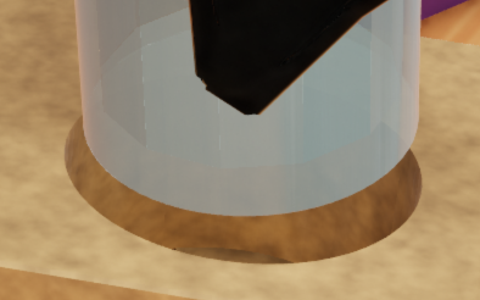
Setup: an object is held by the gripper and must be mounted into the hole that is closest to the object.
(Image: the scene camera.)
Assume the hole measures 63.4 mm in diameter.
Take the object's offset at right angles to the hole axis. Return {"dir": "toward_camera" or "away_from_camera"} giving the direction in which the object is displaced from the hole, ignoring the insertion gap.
{"dir": "away_from_camera"}
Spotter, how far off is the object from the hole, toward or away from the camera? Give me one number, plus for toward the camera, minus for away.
-8.5 mm
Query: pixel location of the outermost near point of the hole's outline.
(232, 261)
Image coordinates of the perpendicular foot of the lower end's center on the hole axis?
(246, 139)
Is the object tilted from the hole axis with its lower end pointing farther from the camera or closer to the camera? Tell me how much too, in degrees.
5° farther
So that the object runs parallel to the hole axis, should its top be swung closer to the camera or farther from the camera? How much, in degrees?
5° farther
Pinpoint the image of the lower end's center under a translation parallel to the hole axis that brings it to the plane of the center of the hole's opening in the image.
(247, 139)
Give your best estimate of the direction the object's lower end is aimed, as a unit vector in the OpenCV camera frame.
[0.04, 0.80, 0.60]
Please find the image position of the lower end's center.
(250, 115)
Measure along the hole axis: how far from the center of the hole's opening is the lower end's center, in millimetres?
5.0 mm
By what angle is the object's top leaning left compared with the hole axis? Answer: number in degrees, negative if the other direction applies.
6
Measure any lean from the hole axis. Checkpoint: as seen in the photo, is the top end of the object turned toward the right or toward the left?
left
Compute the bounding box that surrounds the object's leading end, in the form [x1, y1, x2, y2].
[83, 23, 418, 216]
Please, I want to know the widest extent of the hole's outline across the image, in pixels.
359
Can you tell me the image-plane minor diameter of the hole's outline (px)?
187
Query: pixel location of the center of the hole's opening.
(243, 163)
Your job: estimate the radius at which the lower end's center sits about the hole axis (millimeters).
8.5
